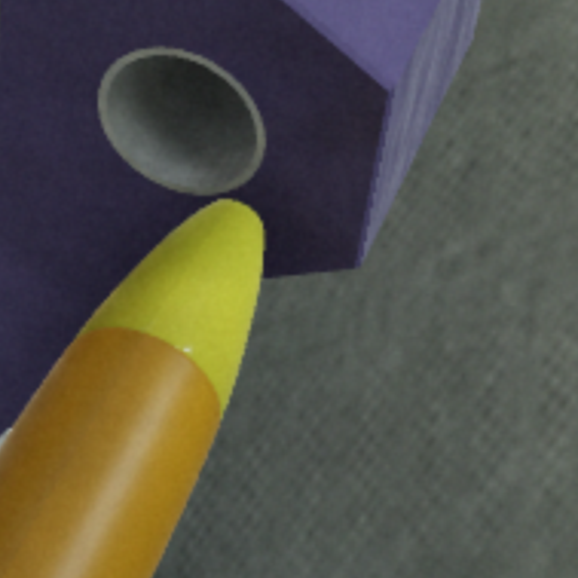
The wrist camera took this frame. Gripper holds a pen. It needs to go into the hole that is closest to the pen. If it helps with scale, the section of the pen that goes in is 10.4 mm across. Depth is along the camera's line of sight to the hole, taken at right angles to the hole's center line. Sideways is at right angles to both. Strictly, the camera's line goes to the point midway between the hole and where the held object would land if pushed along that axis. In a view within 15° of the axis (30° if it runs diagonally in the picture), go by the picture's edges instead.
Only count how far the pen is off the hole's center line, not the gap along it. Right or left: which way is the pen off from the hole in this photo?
It's off to the right.
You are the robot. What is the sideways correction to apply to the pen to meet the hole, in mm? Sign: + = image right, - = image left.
-7 mm
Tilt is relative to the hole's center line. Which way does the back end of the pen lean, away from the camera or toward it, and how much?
Away from the camera, 5 degrees.
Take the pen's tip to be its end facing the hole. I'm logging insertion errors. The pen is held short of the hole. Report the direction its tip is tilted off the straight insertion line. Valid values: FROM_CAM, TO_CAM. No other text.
TO_CAM
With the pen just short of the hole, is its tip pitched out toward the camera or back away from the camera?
Out toward the camera
